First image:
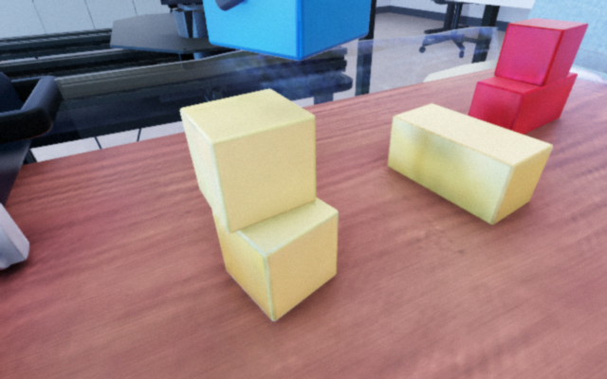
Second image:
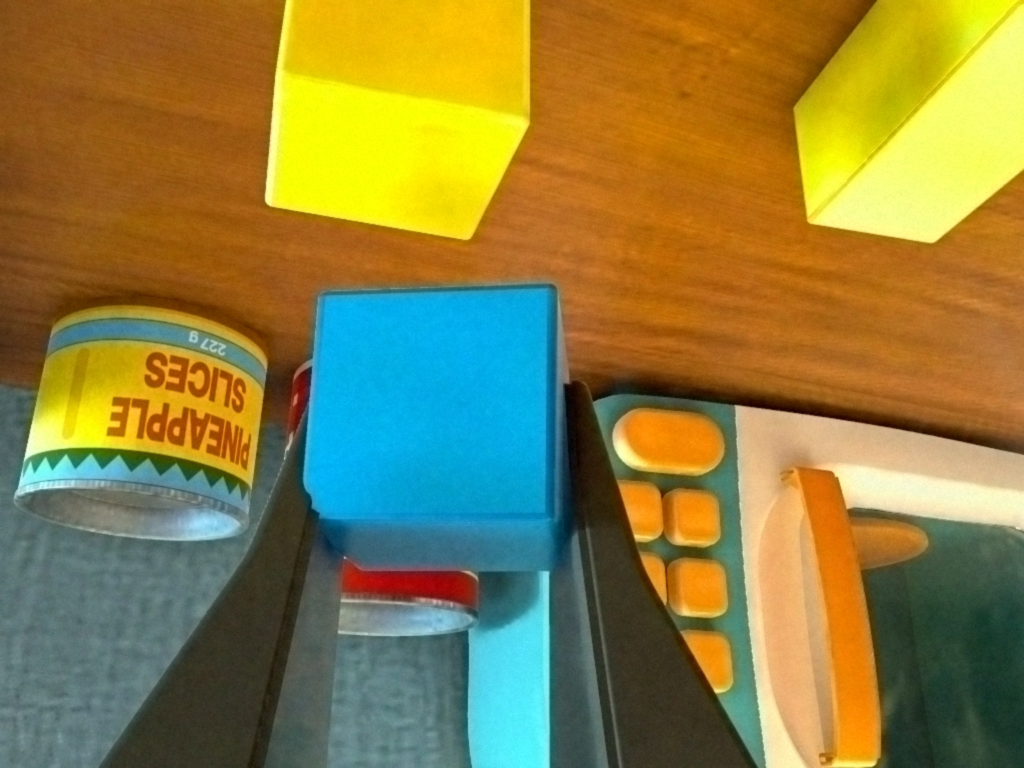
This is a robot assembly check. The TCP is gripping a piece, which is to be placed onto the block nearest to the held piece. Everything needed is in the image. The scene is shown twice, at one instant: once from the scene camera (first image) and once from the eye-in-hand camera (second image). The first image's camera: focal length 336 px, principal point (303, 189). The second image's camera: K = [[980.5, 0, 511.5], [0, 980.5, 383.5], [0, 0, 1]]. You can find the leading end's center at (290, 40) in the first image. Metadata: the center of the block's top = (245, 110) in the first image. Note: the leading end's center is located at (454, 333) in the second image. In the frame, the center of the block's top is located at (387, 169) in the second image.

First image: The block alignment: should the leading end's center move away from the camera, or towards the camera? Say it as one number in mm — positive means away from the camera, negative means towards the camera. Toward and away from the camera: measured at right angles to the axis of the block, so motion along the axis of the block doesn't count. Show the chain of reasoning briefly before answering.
The first image: leading end at (290, 40), block at (245, 110)
The second image: leading end at (454, 333), block at (387, 169)
Let g be the gap along the axis, d the offset away from the first image's camera, and s the offset to the right in the first image
s ≈ 13.8 mm
In the first image it looks 16.0 mm out along the axis: 0.94 g + 0.35 d - 0.03 s = 16.0
In the second image it looks 20.4 mm out along the axis: 0.82 g - 0.5 d + 0.3 s = 20.4
Solving: g = 18.4 mm, d = -2.4 mm
Final answer: 2.4
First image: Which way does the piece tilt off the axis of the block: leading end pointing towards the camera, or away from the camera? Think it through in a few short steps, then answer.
If it were straight, the piece would be seen about 80° from end-on
It's seen about 78° from end-on
Its rear end leans 80 - 78 = 2° towards the camera, so its leading end points away from the camera
Final answer: away
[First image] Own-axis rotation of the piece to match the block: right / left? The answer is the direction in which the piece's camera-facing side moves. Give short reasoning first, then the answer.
Across its leading end, its midline runs from (249, 33) to (339, 47)
Matched to the block, that would run from (265, 30) to (322, 52)
So it's rolled about 22° right
Final answer: left
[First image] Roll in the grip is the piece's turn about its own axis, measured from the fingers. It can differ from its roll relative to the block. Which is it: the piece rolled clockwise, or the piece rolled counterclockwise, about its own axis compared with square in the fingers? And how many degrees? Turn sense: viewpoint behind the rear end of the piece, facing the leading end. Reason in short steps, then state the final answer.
Across its leading end, its midline runs from (249, 33) to (339, 47)
Square in the fingers, that would run from (256, 32) to (332, 49)
So it's rolled about 10° counterclockwise
Final answer: counterclockwise, 10 degrees
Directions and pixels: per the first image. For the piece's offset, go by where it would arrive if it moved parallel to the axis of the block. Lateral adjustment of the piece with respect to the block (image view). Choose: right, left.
Left
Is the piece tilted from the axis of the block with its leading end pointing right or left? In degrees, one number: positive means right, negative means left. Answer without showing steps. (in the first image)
-1
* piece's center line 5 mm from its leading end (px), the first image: (290, 18)
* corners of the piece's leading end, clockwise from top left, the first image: (207, 44), (284, 24), (369, 36), (300, 62)
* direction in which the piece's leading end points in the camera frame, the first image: [0.01, 0.81, 0.59]
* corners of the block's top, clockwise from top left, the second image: (274, 72), (532, 123), (474, 244), (262, 209)
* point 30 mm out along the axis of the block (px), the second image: (370, 378)
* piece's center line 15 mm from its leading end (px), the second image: (448, 439)
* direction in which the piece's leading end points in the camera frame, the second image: [0.02, -0.93, 0.37]
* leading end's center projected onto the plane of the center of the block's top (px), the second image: (459, 216)
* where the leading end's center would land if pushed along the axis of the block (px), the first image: (294, 110)
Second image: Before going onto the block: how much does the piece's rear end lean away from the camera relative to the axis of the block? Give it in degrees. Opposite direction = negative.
2
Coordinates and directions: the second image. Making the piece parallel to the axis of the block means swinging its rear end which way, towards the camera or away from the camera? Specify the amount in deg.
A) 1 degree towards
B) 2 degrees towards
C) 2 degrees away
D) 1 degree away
B
